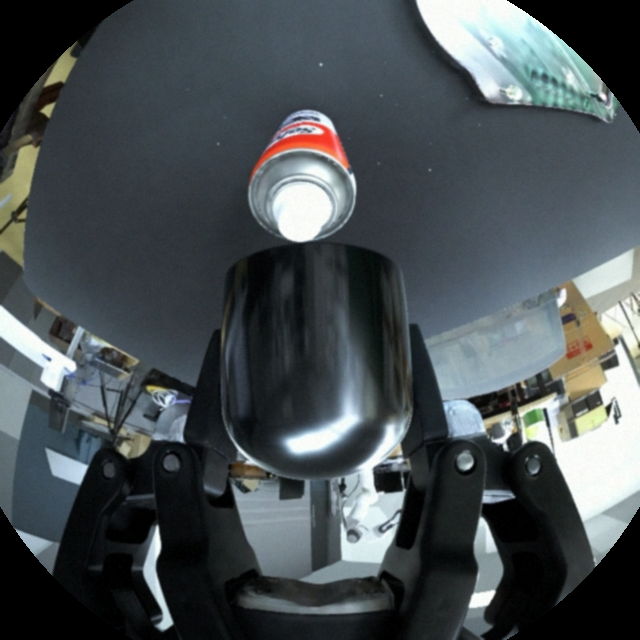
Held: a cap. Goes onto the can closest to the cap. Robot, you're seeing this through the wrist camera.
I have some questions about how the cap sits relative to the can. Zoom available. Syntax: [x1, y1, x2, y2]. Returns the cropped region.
[140, 150, 490, 500]
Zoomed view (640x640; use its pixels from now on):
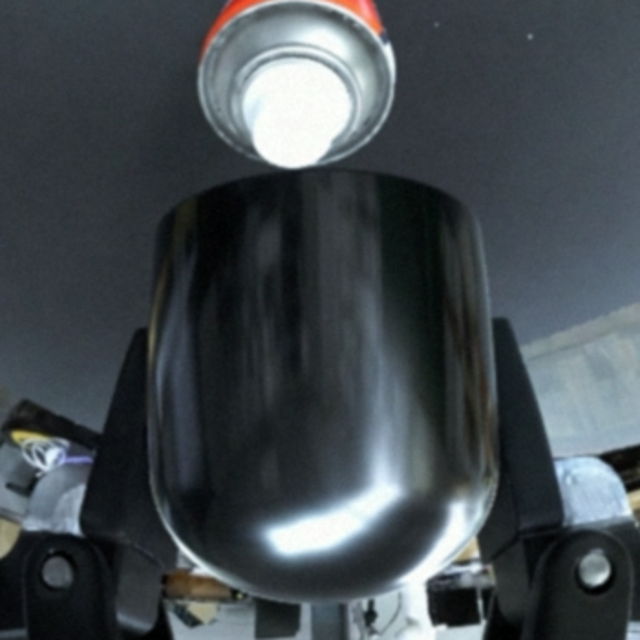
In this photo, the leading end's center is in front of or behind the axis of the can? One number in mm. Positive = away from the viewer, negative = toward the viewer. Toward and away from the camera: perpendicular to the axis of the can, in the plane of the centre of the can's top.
0
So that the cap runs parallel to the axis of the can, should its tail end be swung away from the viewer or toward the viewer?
Toward
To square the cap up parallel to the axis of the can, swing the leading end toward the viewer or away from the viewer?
Away
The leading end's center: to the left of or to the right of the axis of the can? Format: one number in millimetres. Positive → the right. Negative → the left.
+5
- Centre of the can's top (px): (291, 137)
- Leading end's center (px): (317, 251)
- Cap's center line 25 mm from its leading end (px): (322, 406)
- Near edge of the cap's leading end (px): (331, 166)
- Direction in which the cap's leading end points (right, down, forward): [-0.04, -0.97, 0.24]
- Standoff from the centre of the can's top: 34 mm
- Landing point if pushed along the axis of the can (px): (316, 139)
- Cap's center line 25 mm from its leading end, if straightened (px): (317, 389)
